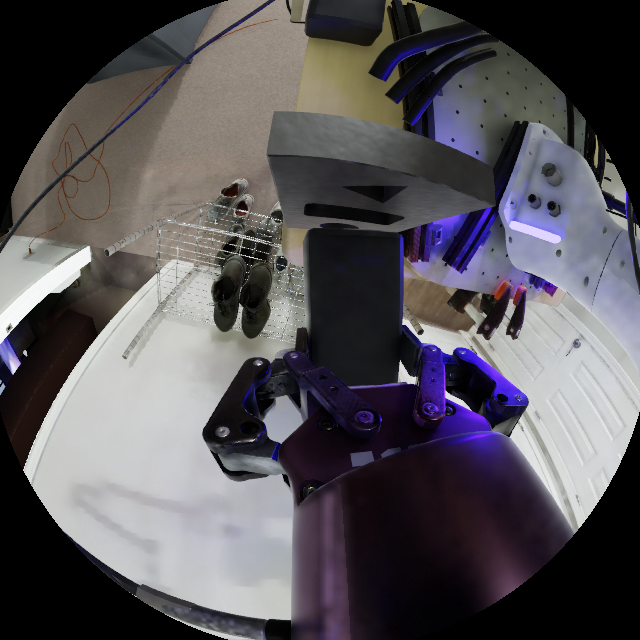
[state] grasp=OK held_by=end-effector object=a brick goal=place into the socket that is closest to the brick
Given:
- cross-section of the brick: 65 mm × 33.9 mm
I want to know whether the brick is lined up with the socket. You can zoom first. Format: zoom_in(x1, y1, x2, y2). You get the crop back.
zoom_in(200, 130, 500, 430)
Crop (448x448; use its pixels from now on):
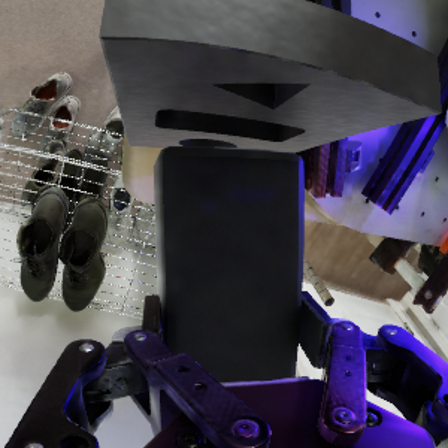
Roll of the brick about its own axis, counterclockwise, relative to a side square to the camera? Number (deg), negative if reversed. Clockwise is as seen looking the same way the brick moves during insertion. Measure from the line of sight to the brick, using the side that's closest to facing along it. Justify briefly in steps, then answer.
Across its leading end, its midline runs from (158, 151) to (287, 156)
Square to the camera, that would run from (159, 155) to (293, 153)
So it's rolled about 17° clockwise
So: -17
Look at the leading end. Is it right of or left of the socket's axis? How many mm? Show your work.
Leading end at (226, 152), socket at (227, 126)
Gap along the axis ≈ 13.4 mm
Pushed straight in, it lands at (228, 124)
Its miss has a component of 0.6 px right
Scale that way ≈ 2.16 px/mm
Offset = 0.6 / 2.16 = 0.3 mm
So: 0.3 mm right
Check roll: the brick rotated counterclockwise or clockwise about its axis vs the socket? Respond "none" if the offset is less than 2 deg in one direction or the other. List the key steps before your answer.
Across its leading end, its midline runs from (158, 151) to (287, 156)
Matched to the socket, that would run from (158, 152) to (289, 155)
So it's rolled about 3° clockwise
So: clockwise
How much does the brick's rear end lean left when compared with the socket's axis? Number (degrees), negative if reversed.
-5
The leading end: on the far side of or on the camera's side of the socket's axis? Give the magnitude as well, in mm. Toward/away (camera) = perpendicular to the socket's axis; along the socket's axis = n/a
Unclear from this view: somewhere between 9.0 mm to the camera's side and 4.0 mm to the far side. A closer look or another angle would help.
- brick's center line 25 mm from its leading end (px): (227, 206)
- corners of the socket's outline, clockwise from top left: (156, 108), (310, 130), (279, 142), (154, 127)
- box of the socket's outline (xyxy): [154, 108, 310, 142]
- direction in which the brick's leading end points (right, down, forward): [-0.02, -0.98, -0.20]
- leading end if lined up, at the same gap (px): (225, 153)
